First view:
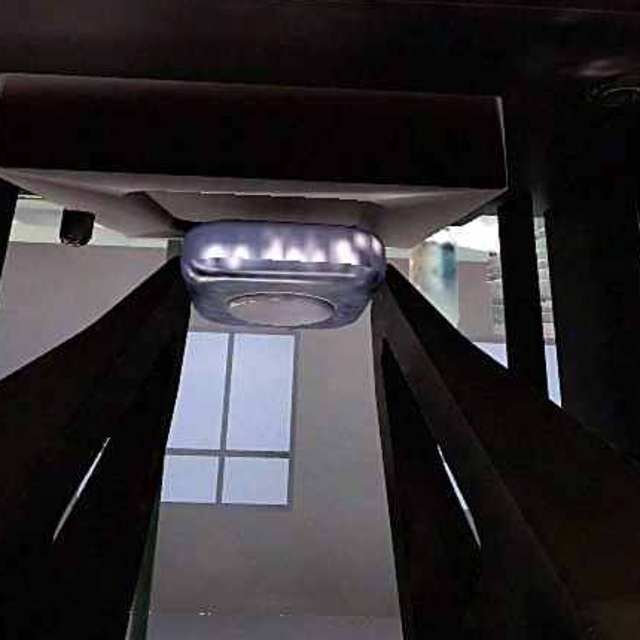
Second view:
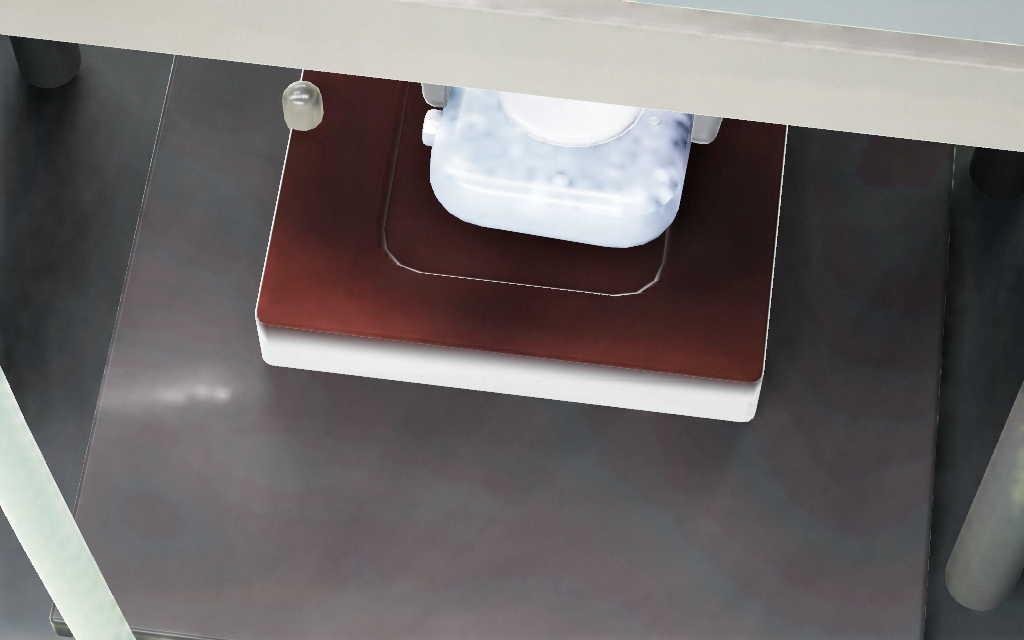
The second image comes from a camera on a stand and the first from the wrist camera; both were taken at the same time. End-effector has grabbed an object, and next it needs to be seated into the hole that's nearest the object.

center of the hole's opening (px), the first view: [260, 220]
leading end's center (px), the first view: [282, 259]
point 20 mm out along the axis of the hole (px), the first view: [253, 319]
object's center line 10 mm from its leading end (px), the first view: [280, 306]
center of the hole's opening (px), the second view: [537, 143]
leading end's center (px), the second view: [567, 139]
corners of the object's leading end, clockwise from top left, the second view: [474, 26], [704, 63], [666, 261], [420, 220]
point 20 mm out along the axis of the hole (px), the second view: [539, 77]
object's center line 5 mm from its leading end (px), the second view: [569, 117]
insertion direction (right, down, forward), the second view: [-0.01, 0.45, 0.89]
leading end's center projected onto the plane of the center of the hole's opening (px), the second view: [566, 163]
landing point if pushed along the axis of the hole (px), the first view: [284, 224]
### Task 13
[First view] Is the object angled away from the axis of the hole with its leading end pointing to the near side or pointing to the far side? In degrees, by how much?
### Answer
14° to the far side
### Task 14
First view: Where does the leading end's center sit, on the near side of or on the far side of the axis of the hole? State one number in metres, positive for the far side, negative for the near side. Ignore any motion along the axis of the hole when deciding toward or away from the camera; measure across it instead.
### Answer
0.0029
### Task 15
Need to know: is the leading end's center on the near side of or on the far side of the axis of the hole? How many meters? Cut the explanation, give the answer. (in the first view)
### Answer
0.0029 m to the far side
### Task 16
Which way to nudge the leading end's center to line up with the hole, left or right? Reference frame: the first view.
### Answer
left
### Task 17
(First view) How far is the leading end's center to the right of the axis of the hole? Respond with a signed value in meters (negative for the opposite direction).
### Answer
0.0052
